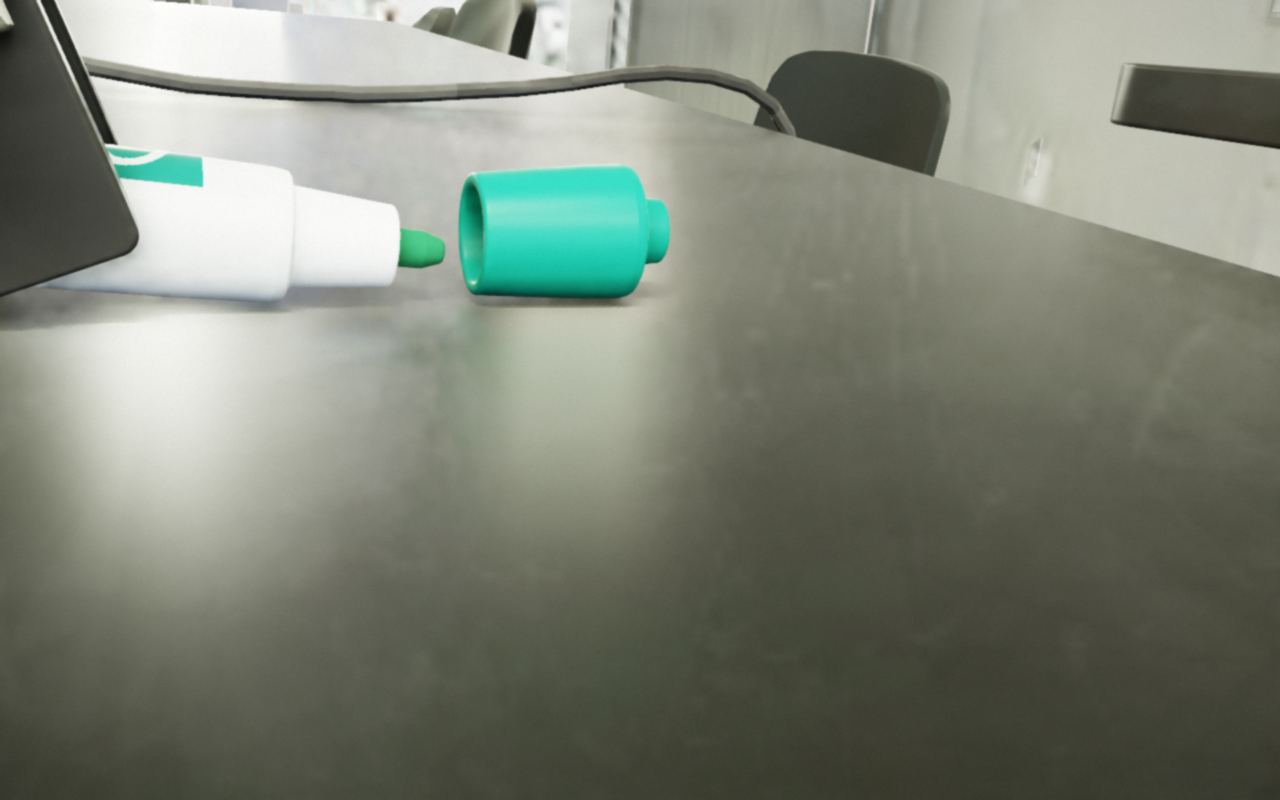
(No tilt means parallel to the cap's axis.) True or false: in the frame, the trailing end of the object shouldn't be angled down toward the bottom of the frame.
False
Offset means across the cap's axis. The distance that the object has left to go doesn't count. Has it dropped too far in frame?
Yes
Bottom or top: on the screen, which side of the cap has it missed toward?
bottom
